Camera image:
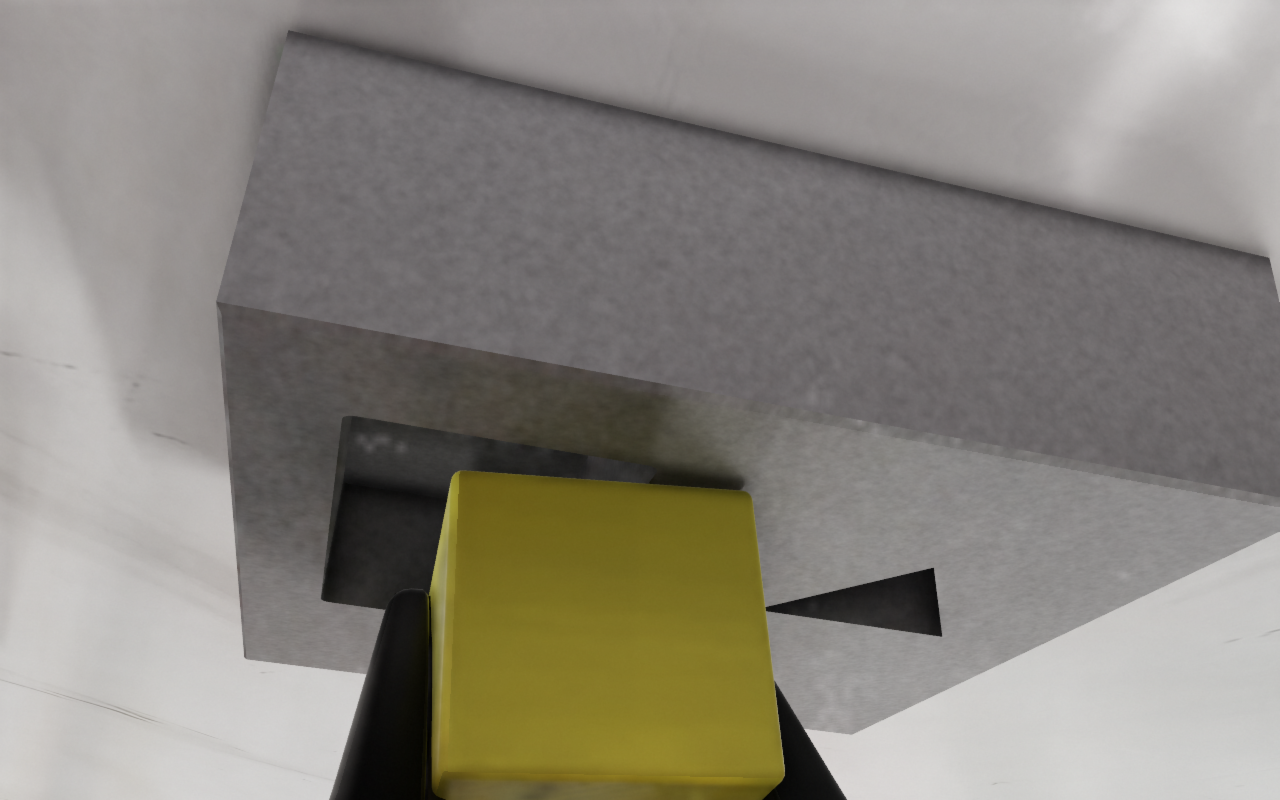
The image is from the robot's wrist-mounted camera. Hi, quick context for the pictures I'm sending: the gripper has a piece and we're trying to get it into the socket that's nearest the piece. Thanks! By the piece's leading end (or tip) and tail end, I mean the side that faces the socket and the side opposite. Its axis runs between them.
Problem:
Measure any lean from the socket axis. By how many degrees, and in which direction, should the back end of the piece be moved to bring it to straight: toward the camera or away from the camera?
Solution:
7°, away from the camera
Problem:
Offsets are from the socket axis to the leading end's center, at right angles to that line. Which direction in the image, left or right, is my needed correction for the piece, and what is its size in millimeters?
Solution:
Left, 11.5 mm
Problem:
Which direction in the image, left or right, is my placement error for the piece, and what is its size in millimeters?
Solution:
Right, 11.5 mm
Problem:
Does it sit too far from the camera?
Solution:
Yes.
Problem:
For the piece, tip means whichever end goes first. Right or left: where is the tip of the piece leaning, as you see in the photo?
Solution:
left
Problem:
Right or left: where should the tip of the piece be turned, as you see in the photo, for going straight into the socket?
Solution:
right
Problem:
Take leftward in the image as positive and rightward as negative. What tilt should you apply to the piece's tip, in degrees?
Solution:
-5°
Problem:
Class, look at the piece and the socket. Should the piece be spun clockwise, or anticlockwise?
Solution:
clockwise
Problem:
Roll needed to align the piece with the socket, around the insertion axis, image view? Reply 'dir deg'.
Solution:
cw 2
